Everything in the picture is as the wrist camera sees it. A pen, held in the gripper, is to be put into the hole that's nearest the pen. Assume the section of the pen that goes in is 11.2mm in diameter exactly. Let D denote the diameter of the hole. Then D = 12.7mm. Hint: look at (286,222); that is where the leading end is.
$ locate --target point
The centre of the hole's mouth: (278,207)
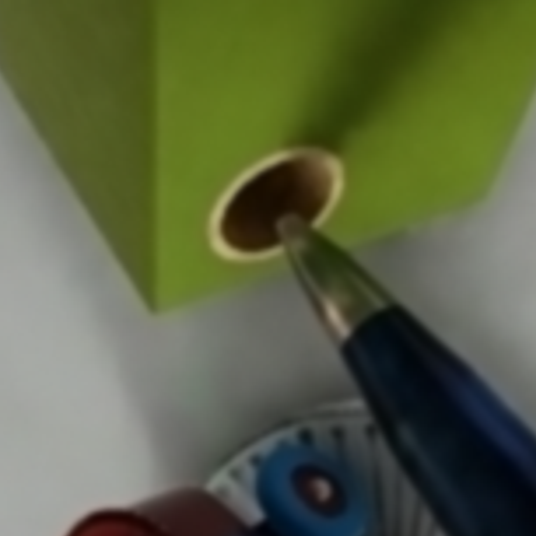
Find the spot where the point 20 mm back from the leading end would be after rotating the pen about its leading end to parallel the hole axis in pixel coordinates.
(401,378)
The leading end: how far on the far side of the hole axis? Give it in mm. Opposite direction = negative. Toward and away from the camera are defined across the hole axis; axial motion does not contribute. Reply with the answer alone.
-1.6
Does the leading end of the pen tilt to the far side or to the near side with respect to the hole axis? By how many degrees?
0 degrees
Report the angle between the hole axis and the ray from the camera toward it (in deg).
56 degrees
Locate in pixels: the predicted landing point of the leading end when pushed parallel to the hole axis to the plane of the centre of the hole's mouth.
(270,201)
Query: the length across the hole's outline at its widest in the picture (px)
127 px
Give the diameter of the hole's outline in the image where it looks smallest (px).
73 px
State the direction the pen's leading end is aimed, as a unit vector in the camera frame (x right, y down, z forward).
[-0.60, -0.73, 0.32]
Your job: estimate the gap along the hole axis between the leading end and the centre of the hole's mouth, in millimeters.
3.0 mm
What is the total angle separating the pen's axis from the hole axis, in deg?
1 degree
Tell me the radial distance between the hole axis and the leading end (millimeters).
1.6 mm
